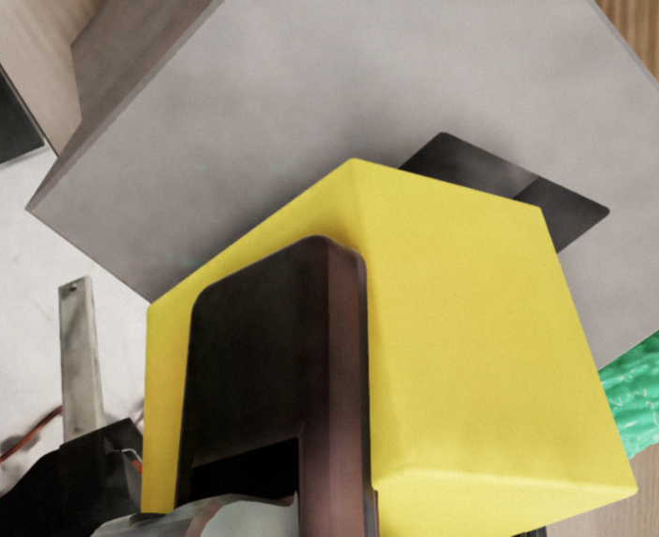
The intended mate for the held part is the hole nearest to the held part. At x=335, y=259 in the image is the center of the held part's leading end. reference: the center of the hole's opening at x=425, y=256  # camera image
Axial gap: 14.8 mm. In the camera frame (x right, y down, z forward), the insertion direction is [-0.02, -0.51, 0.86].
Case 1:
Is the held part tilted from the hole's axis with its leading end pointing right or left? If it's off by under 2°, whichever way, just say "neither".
neither

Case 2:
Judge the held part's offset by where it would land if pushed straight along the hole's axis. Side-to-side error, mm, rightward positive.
-12.8 mm

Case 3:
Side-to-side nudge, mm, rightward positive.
12.8 mm

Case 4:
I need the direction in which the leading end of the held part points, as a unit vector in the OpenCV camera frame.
[-0.11, -0.81, 0.58]

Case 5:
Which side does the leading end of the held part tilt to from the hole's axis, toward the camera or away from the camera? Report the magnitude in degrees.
24° toward

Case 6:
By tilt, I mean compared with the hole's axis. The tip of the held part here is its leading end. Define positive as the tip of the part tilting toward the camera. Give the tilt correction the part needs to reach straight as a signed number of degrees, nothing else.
-24

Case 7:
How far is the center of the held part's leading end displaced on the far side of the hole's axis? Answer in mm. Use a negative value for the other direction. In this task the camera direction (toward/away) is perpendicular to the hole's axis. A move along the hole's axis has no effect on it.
-11.3

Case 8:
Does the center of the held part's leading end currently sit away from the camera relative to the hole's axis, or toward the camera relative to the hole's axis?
Toward

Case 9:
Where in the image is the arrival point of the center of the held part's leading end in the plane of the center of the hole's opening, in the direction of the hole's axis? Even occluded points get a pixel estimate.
x=330, y=210
